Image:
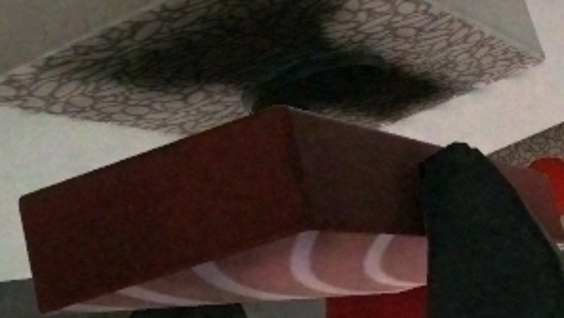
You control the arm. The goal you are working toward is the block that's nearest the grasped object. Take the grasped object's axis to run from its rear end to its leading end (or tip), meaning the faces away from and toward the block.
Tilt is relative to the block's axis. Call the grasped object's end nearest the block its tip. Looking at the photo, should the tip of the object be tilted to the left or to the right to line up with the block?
To the left.
